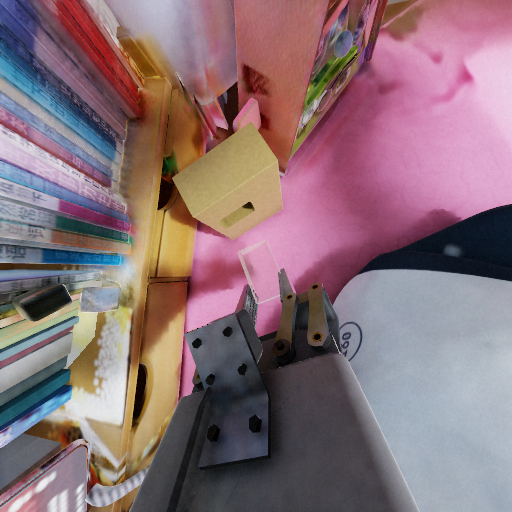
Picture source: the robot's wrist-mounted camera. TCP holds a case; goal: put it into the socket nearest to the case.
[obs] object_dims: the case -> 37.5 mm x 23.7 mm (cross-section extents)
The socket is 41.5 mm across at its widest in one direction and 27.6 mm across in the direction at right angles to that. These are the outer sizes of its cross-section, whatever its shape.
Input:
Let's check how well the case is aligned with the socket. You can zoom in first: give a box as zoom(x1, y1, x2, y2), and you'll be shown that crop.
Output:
zoom(180, 160, 330, 310)
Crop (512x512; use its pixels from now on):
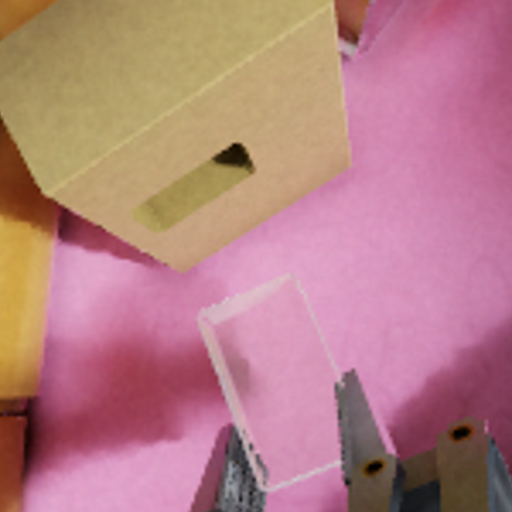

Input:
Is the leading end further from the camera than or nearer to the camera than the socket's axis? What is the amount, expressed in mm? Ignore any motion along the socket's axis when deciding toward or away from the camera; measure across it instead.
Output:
Can't tell exactly from this view: somewhere between 18.0 mm further and 30.0 mm further. A closer look or another angle would help.

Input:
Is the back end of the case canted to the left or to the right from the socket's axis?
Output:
Left

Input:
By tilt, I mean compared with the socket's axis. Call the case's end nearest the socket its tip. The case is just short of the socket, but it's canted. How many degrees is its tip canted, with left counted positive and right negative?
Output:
-8.2°

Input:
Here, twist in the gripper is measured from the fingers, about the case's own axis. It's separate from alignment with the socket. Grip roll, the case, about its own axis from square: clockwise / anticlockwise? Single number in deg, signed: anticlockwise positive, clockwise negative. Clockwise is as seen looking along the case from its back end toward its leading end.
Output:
-8.4

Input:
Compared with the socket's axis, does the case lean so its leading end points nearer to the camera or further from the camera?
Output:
Further

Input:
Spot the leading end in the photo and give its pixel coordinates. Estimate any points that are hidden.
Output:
(249, 297)

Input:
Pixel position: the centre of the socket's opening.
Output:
(195, 191)

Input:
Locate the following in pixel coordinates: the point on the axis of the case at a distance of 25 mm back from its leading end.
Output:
(275, 363)

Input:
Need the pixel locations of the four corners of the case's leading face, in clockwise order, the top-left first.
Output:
(191, 310), (293, 266), (301, 285), (209, 325)

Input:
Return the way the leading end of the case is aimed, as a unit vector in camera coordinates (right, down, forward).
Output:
[-0.36, -0.89, 0.27]

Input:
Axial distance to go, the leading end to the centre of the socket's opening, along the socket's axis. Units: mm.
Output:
33.9 mm

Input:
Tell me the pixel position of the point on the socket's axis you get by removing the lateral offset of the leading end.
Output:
(247, 279)

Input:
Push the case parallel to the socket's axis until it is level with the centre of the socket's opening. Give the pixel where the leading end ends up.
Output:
(202, 217)

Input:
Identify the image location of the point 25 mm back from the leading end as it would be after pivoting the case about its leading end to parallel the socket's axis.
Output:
(285, 359)
